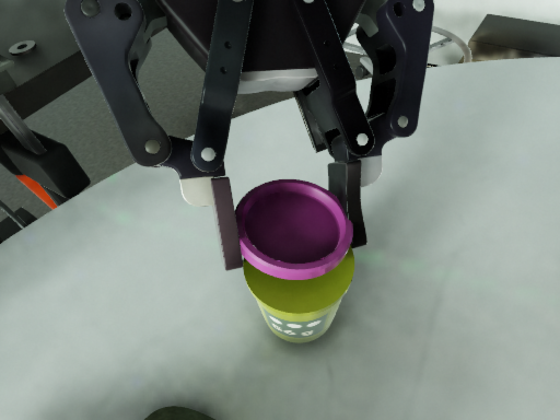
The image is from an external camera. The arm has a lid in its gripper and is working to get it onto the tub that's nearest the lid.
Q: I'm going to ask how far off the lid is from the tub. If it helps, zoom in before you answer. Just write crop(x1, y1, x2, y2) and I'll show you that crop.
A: crop(170, 120, 390, 340)
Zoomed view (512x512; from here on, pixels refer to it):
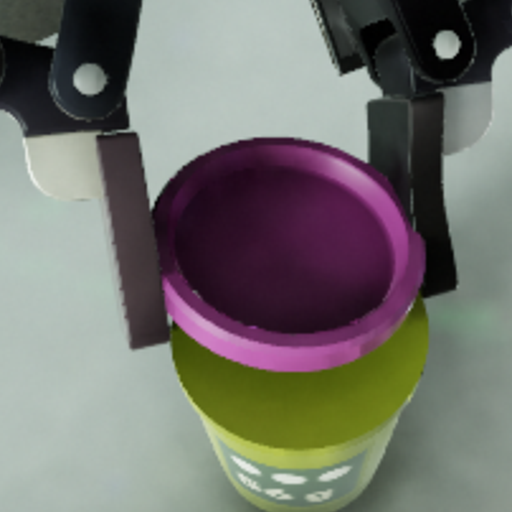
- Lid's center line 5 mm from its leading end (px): (286, 235)
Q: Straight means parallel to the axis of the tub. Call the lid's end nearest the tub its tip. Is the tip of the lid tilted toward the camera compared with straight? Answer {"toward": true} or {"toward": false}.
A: {"toward": true}
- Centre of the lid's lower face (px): (283, 252)
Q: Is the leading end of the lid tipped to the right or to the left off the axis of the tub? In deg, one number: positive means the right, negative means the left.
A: -9.4
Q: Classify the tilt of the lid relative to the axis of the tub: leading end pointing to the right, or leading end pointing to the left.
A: Left
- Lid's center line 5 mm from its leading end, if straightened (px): (281, 236)
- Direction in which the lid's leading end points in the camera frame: [-0.08, 0.66, 0.75]
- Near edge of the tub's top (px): (310, 451)
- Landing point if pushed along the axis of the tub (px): (285, 268)
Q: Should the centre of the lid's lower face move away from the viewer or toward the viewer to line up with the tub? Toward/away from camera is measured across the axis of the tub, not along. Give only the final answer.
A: Toward
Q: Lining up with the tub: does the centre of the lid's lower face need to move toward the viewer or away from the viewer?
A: Toward
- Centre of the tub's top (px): (297, 324)
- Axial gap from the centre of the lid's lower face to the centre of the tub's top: 5 mm
